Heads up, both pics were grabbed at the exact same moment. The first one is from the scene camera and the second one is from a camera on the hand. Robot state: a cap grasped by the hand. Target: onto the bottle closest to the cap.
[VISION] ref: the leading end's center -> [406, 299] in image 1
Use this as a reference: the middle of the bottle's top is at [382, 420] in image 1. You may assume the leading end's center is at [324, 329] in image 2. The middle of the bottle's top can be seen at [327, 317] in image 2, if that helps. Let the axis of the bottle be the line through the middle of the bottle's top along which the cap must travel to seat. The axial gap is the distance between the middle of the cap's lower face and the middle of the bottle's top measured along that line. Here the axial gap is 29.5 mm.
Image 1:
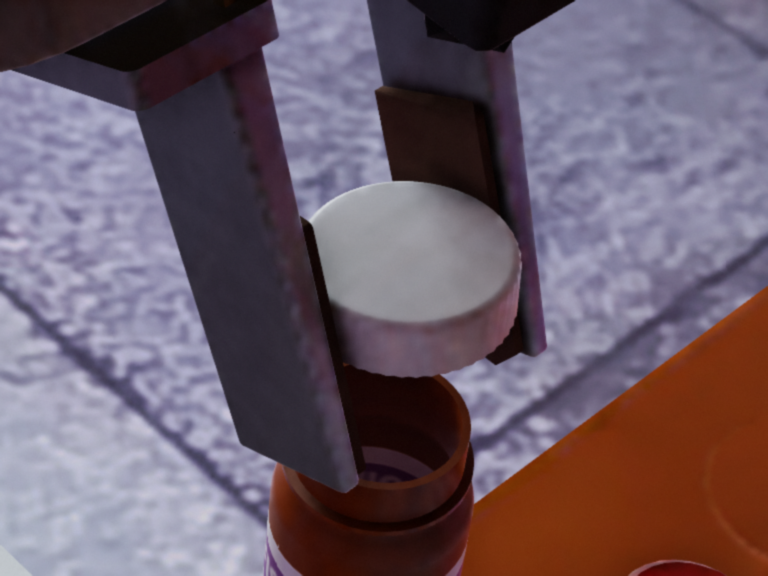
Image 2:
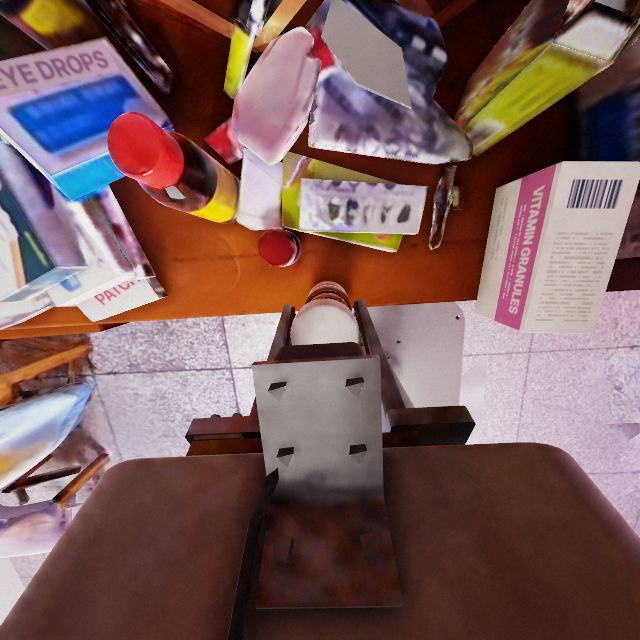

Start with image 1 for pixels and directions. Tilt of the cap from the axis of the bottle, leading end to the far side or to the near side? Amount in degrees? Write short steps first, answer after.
If it were straight, the cap would be seen about 44° from end-on
It's seen about 47° from end-on
Its tail end leans 47 - 44 = 3° to the far side, so its leading end points to the near side
Answer: near side, 3°
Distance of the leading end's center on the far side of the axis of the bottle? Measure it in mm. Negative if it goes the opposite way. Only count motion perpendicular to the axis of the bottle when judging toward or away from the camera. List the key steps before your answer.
Image 1: leading end at [406, 299], bottle at [382, 420]
Image 2: leading end at [324, 329], bottle at [327, 317]
Let g be the gap along the axis, d the offset away from image 1's camera, and s the offset to the right in image 1
s ≈ 1.0 mm
In image 1 it looks 20.3 mm out along the axis: 0.66 g + 0.75 d = 20.3
In image 2 it looks -1.6 mm across the axis (right is positive): -0.73 d - 0.68 s = -1.6
Solving: g = 29.3 mm, d = 1.3 mm
Answer: 1.3
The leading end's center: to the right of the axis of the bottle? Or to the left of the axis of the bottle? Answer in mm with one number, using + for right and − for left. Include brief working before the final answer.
Leading end at [406, 299], bottle at [382, 420]
Gap along the axis ≈ 29.5 mm
Pushed straight on, it lands at [389, 415]
Its miss has a component of 5.9 px right
Scale that way ≈ 5.73 px/mm
Offset = 5.9 / 5.73 = 1.0 mm
Answer: 1.0
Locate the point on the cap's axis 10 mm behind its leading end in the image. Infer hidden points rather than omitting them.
[408, 253]
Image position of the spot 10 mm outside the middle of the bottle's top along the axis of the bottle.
[388, 382]
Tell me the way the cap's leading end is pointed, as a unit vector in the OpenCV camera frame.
[-0.03, 0.74, 0.68]
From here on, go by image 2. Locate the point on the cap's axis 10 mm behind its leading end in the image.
[324, 336]
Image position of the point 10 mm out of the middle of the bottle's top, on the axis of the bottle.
[327, 321]
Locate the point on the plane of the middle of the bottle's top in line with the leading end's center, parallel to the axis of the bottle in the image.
[325, 317]
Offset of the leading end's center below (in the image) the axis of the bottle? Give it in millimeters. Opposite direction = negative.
0.1
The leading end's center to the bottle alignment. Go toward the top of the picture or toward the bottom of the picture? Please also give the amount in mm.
up, 0.1 mm
